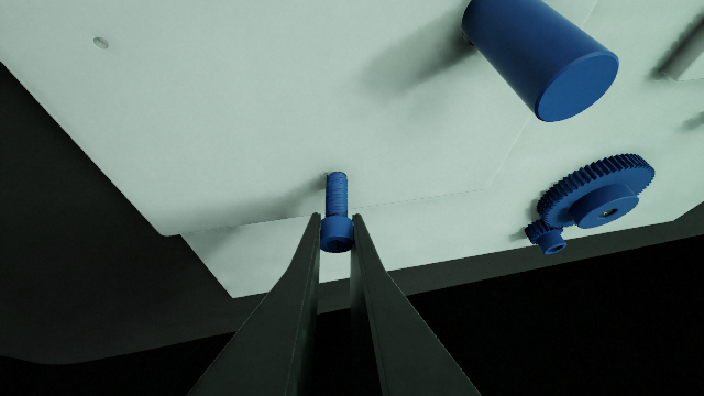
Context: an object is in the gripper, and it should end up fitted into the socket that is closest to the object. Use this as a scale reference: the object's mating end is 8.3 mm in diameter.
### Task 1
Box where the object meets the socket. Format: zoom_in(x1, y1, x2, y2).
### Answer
zoom_in(280, 160, 400, 280)
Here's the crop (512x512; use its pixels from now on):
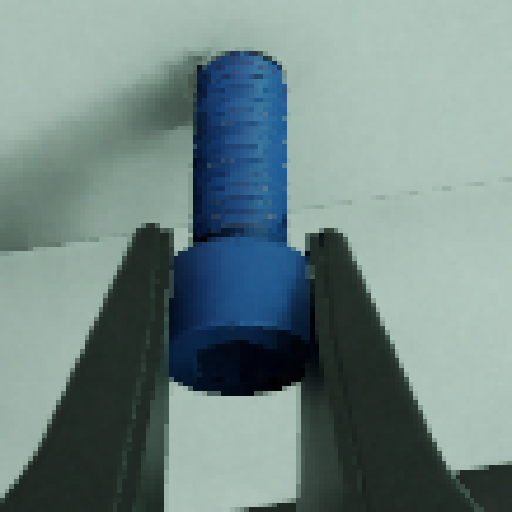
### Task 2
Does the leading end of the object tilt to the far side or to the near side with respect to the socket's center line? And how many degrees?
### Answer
1 degree to the near side
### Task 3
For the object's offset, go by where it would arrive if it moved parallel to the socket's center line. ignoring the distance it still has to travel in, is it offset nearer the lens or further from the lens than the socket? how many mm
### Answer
nearer the lens, 3.4 mm
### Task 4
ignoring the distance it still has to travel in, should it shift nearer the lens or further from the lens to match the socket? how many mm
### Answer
further from the lens, 3.4 mm
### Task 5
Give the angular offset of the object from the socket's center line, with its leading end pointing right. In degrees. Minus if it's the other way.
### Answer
9
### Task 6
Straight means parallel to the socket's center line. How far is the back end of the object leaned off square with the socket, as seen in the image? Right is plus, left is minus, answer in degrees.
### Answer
-9°
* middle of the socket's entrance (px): [235, 84]
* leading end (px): [241, 81]
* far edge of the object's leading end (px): [247, 109]
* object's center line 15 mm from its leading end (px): [241, 221]
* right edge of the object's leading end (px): [287, 78]
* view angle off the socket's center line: 50 degrees
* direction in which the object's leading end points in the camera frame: [-0.03, -0.82, 0.57]
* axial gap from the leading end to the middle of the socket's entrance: 2.7 mm
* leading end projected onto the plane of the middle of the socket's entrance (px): [236, 59]
